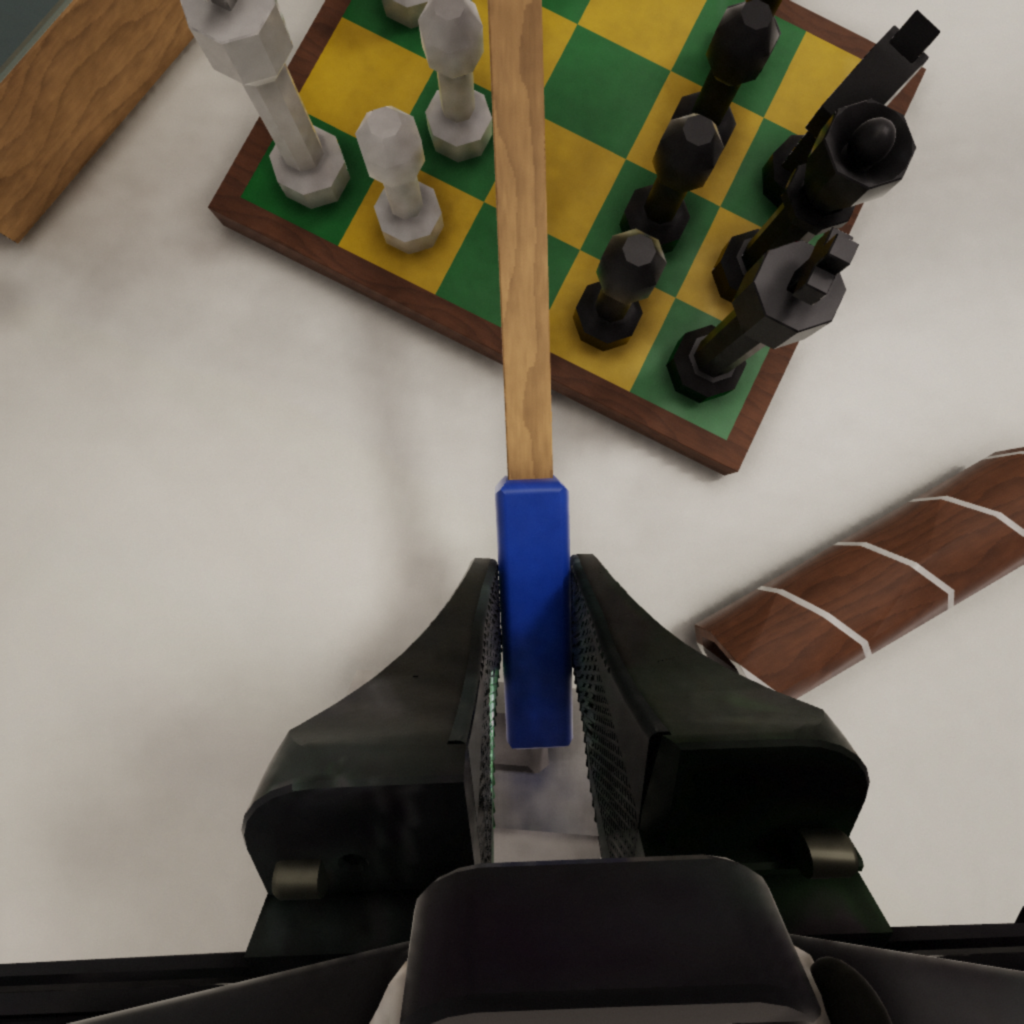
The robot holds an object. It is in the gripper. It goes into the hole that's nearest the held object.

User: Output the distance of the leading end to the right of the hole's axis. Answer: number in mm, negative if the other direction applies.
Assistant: +6

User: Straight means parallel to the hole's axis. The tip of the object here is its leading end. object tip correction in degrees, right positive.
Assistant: -10

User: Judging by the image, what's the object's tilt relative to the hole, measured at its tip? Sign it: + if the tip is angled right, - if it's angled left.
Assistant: 10°

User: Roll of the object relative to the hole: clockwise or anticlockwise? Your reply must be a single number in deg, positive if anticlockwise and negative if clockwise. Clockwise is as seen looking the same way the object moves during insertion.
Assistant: +2

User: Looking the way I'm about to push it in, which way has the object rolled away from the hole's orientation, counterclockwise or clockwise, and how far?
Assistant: Counterclockwise, 2°.

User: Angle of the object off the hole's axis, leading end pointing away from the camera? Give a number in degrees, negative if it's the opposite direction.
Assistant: -12

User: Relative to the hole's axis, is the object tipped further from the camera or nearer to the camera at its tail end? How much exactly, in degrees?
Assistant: 12 degrees further

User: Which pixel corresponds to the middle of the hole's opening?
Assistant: x=513, y=741

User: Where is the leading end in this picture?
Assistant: x=538, y=733

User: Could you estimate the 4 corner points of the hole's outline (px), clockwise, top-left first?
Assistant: x=482, y=711, x=546, y=716, x=549, y=774, x=477, y=768

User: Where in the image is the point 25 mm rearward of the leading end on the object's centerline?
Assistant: x=535, y=642

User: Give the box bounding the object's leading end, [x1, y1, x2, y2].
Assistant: [510, 715, 570, 754]

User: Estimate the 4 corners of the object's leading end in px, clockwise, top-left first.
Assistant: x=510, y=717, x=562, y=715, x=570, y=751, x=511, y=754

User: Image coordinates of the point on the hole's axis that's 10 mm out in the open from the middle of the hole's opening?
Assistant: x=517, y=712

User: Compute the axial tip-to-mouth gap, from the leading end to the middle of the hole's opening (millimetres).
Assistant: 3

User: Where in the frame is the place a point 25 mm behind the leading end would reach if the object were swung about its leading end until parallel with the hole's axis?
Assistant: x=551, y=656

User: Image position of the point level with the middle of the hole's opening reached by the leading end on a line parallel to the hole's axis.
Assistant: x=536, y=742
